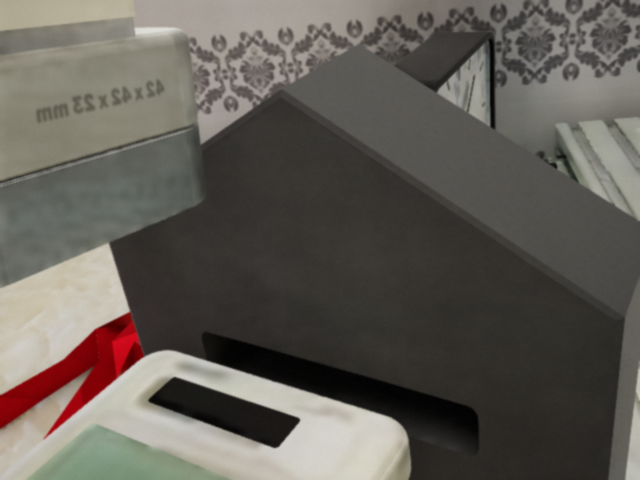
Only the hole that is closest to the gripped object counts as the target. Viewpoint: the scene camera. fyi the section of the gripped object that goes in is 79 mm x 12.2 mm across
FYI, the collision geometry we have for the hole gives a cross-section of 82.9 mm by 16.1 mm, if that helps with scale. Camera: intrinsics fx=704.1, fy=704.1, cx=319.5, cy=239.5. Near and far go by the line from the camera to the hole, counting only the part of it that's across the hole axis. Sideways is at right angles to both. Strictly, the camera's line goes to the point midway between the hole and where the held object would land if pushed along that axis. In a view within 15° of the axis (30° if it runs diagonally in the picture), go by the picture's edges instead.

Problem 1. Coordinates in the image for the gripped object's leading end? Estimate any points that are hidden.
[276, 395]

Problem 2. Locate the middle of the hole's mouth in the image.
[326, 388]

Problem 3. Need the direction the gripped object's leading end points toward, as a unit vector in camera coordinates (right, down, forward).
[0.52, -0.46, 0.72]

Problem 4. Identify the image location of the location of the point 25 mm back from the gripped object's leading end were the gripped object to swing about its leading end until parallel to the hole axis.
[215, 466]

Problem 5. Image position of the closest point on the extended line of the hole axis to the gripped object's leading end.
[300, 421]

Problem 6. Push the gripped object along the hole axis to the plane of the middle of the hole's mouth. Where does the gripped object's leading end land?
[304, 363]

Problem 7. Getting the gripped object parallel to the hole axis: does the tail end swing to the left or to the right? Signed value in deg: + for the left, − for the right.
-1.1

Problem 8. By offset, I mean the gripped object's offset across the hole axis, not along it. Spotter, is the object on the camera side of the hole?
Yes

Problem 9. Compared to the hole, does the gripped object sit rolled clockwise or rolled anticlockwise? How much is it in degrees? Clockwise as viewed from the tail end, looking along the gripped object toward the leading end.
Anticlockwise, 1.1°
